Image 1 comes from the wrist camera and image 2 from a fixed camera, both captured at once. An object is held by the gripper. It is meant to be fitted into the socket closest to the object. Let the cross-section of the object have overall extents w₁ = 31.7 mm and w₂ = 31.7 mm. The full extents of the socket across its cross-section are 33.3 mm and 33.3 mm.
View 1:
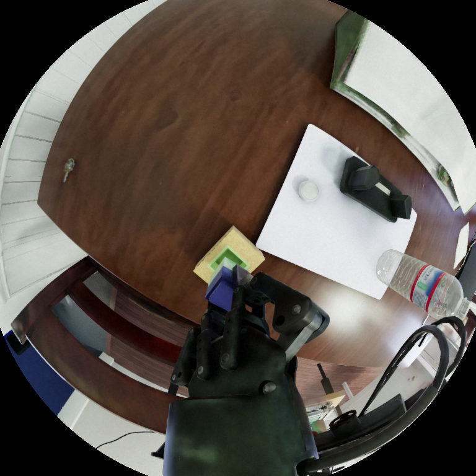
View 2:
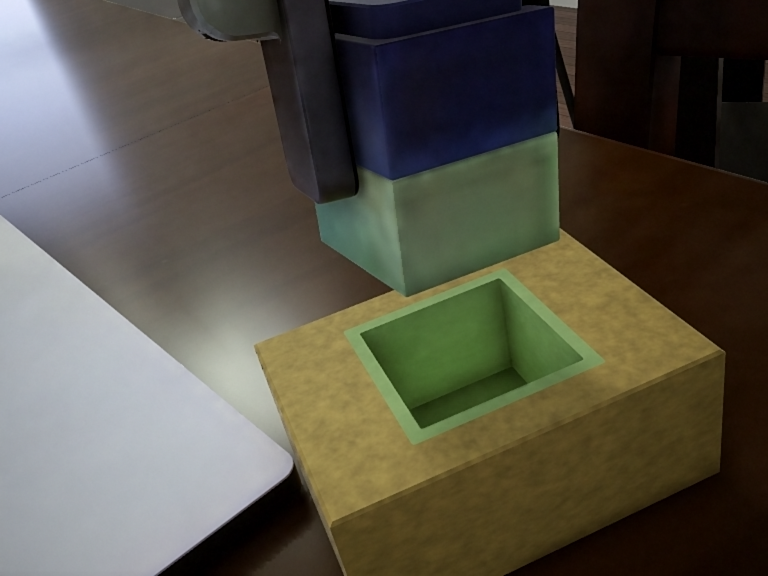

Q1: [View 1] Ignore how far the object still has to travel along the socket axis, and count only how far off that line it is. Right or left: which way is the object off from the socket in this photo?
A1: It's off to the right.

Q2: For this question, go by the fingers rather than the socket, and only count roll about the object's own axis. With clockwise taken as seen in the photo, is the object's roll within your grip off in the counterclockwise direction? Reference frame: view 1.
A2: Yes

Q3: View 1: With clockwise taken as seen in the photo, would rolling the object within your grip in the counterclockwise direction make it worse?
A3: Yes

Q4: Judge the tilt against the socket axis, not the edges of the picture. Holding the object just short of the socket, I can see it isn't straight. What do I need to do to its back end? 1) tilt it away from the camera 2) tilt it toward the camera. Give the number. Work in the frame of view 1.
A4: 2

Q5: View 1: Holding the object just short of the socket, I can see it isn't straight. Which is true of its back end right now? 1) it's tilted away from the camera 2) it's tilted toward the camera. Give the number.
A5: 1

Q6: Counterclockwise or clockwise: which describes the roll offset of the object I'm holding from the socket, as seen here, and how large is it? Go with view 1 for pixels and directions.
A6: Counterclockwise, 9.8°.
